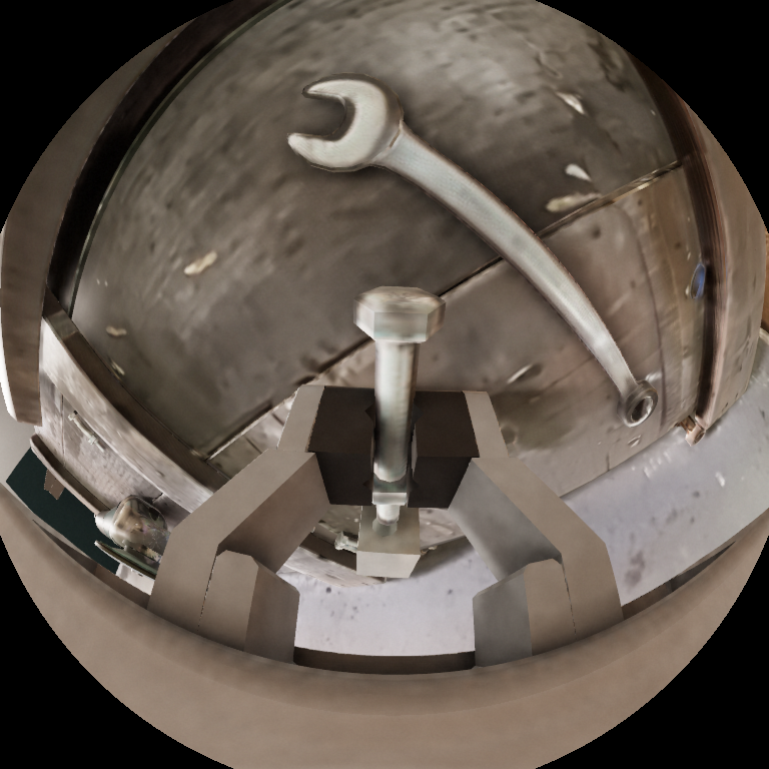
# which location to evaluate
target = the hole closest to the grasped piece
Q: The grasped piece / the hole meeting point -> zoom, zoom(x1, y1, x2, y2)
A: zoom(330, 430, 440, 540)
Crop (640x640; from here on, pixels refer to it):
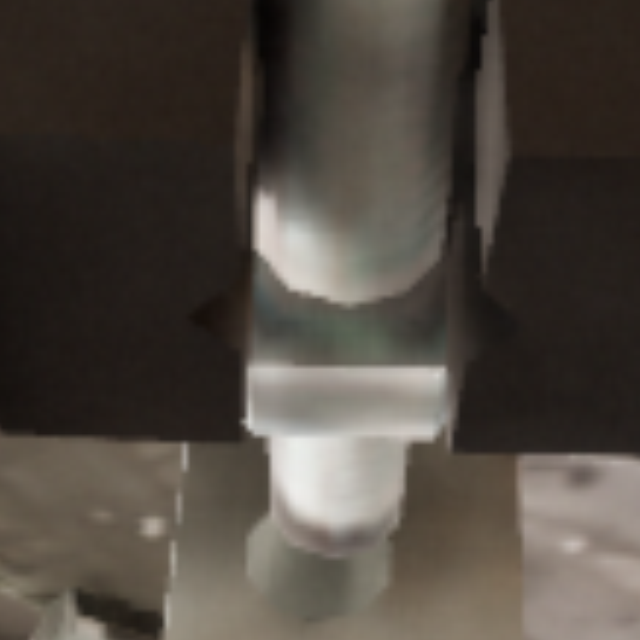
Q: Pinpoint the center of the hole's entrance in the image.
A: (319, 558)
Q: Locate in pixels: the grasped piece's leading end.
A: (335, 511)
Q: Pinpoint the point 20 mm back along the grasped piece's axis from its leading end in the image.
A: (347, 269)
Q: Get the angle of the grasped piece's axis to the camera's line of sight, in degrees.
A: 29
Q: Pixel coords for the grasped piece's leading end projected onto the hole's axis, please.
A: (325, 525)
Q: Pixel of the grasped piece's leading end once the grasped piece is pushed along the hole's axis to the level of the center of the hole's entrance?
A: (328, 544)
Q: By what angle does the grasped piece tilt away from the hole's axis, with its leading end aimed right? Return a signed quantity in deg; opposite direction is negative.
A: +4
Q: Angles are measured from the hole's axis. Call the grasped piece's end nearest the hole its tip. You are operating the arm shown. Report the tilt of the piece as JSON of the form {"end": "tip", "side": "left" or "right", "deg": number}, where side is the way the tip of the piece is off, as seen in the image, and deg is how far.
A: {"end": "tip", "side": "right", "deg": 4}
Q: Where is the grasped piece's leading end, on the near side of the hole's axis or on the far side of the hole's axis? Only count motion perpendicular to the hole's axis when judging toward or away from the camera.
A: far side
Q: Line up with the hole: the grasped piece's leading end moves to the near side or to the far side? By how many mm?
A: 0.9 mm to the near side
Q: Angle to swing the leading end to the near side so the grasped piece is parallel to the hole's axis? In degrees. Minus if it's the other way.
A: 0
